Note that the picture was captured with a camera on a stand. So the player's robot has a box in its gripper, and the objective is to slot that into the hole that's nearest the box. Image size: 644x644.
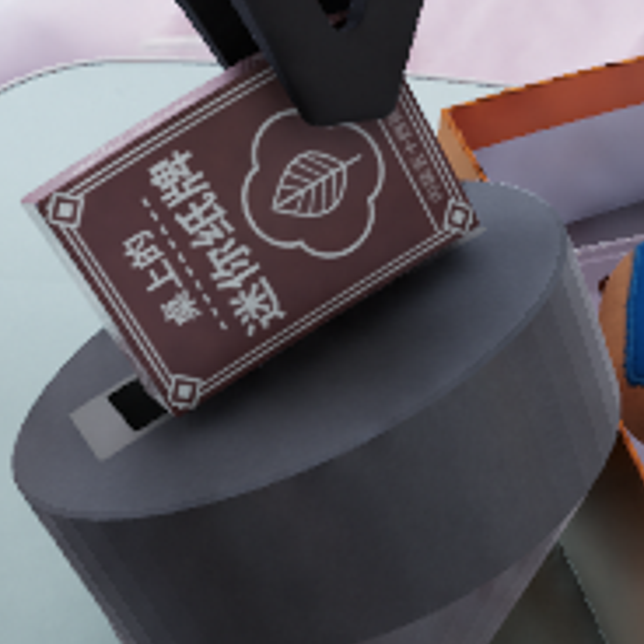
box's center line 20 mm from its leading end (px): [255, 208]
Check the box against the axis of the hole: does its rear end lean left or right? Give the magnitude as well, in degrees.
3° left
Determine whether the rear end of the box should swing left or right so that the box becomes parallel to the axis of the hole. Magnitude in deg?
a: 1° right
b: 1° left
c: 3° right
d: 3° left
c
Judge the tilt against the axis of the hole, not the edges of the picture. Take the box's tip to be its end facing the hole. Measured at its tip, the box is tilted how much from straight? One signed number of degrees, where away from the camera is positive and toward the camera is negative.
-4°
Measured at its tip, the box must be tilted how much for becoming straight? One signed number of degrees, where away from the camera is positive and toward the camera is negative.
+4°
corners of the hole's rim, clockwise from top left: [105, 397], [391, 225], [447, 245], [134, 433]
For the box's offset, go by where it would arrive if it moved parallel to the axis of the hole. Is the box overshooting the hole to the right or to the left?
right
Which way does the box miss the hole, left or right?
right
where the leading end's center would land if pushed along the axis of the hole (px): [320, 322]
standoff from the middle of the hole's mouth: 3 mm
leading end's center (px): [313, 309]
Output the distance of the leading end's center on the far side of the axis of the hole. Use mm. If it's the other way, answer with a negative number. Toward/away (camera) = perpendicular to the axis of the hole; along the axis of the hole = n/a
-11
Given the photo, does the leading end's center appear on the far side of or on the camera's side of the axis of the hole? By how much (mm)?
11 mm to the camera's side
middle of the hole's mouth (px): [272, 320]
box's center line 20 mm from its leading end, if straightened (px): [261, 207]
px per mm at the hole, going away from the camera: 2.0
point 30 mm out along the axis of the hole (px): [193, 176]
